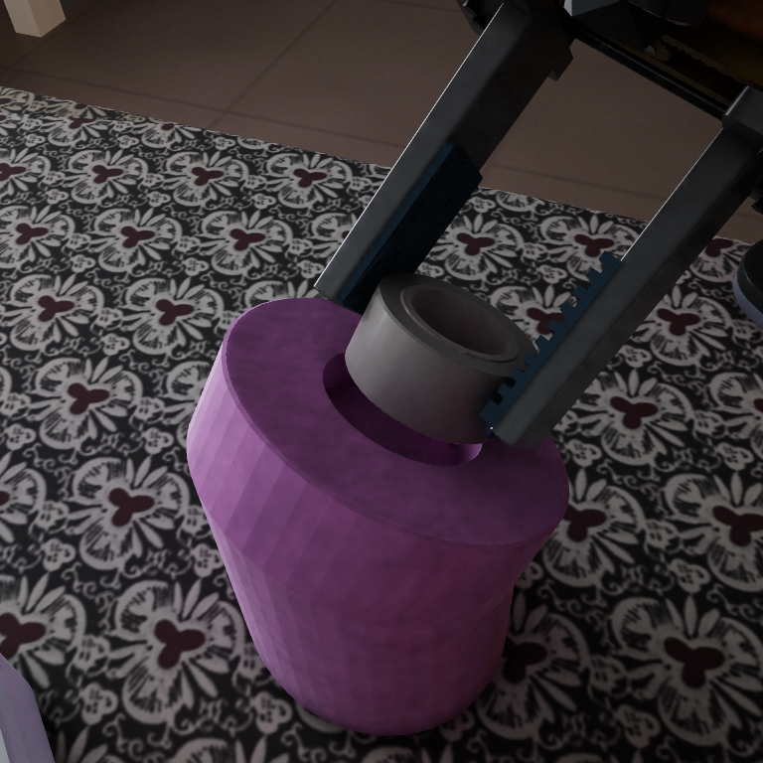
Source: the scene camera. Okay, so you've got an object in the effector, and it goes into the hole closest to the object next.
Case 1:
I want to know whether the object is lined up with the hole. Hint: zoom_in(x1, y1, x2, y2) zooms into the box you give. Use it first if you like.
zoom_in(270, 250, 570, 550)
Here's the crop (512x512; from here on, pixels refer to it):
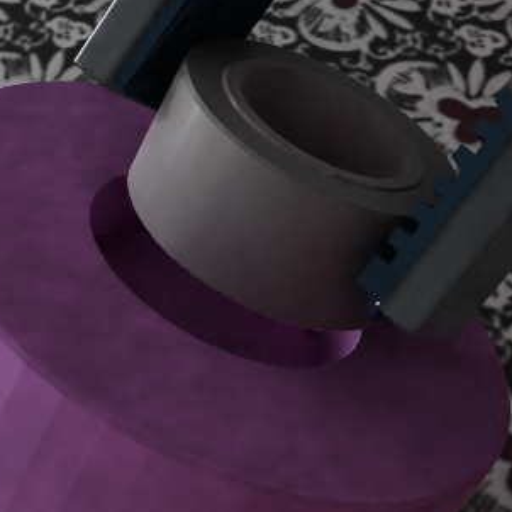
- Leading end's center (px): [262, 234]
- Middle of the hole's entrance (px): [228, 263]
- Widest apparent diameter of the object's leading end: 296 px
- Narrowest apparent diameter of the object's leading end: 136 px
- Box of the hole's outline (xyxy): [89, 171, 361, 367]
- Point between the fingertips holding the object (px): [267, 196]
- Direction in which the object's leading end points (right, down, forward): [-0.41, 0.78, 0.47]
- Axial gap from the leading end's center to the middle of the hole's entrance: 5 mm
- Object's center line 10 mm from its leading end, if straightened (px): [295, 175]
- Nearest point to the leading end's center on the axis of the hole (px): [243, 236]
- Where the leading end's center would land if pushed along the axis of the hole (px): [247, 260]

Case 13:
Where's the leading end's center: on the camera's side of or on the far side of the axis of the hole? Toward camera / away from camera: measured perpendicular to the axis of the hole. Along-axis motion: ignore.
Far side

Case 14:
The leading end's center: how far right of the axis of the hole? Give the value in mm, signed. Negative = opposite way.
+2

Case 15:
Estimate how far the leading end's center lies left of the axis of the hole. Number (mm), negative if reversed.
-2
